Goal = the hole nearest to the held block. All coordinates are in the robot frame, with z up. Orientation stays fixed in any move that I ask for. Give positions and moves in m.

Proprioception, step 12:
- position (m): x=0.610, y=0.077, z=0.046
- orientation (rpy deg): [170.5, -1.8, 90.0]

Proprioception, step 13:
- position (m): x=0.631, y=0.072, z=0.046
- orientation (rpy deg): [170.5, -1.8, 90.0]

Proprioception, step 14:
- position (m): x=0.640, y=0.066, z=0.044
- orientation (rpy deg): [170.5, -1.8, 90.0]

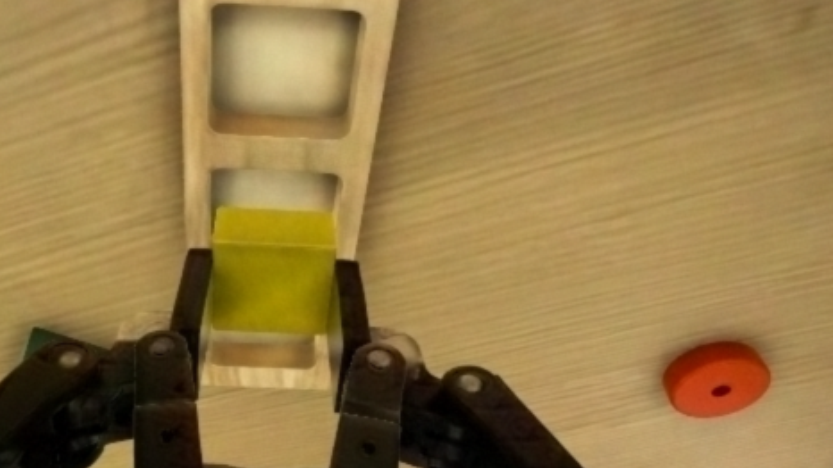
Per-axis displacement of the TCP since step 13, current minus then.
x=0.009, y=-0.006, z=-0.002
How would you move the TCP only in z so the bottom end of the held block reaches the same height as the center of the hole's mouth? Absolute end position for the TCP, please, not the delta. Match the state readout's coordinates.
x=0.640, y=0.066, z=0.025
